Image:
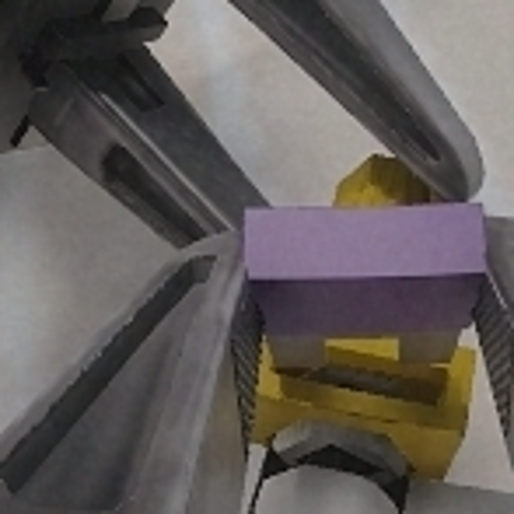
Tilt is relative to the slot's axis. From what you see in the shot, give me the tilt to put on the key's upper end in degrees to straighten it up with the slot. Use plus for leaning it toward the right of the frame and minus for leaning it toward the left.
3°
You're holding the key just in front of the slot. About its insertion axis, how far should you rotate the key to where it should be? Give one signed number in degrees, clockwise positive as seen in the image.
+12°
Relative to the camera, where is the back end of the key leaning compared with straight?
Toward the camera
